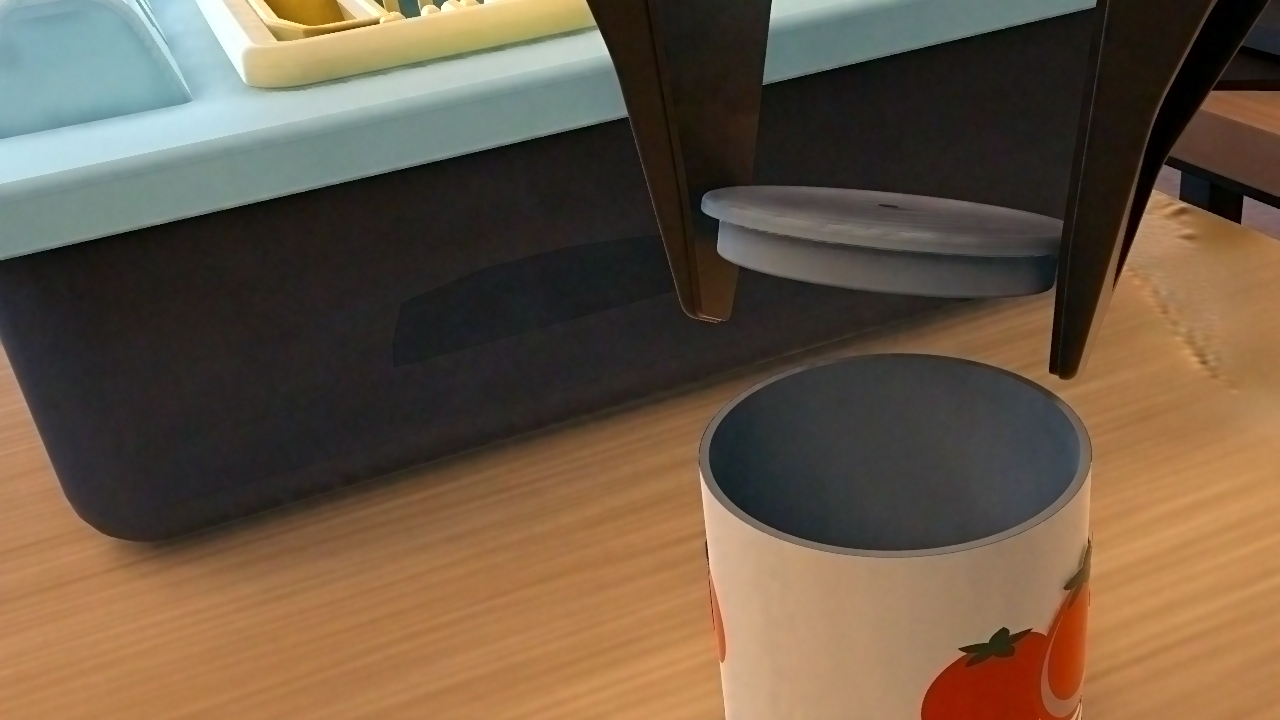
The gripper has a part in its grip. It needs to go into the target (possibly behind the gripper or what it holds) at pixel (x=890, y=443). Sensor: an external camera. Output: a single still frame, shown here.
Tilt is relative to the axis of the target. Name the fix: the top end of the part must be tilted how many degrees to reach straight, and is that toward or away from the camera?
16 degrees toward the camera

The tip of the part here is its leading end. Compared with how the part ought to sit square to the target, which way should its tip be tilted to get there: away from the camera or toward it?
Away from the camera

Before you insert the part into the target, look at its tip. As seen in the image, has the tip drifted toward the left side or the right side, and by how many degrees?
The left side, 8 degrees

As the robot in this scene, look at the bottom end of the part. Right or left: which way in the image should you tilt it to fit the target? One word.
right

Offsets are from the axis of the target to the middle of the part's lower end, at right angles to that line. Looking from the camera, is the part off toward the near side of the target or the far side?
Far side
